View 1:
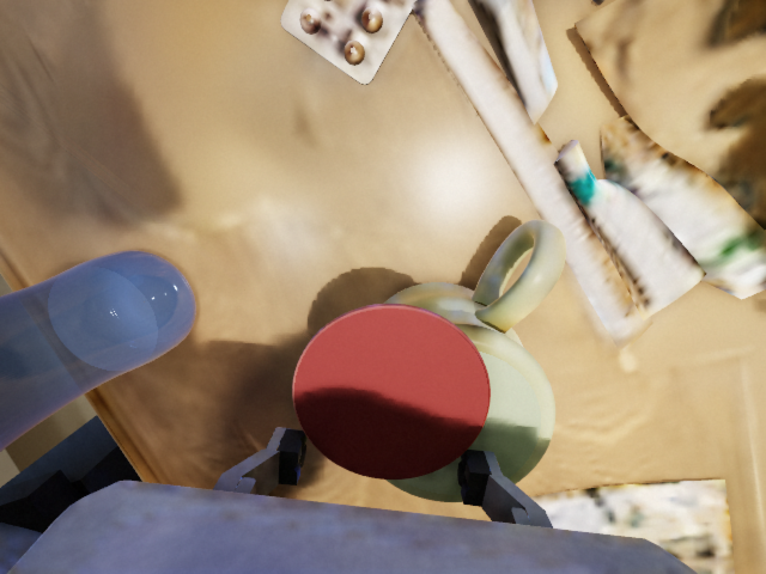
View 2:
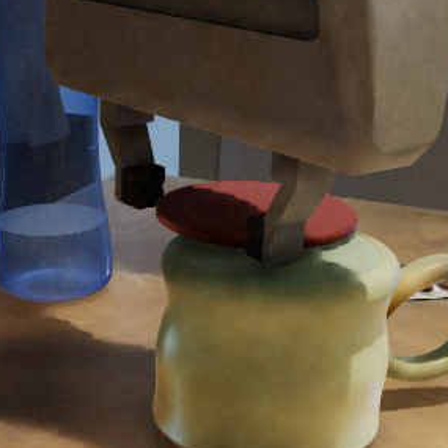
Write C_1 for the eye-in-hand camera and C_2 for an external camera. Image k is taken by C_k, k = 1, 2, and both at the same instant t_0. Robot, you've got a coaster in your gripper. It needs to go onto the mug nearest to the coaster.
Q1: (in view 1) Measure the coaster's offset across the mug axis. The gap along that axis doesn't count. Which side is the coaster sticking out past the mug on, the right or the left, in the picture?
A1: left
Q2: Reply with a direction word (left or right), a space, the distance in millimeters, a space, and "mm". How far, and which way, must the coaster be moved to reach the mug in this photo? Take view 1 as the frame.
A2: right 28 mm
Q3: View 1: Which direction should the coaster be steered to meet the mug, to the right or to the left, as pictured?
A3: It should be steered to the right.
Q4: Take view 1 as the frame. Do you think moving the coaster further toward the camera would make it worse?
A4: Yes
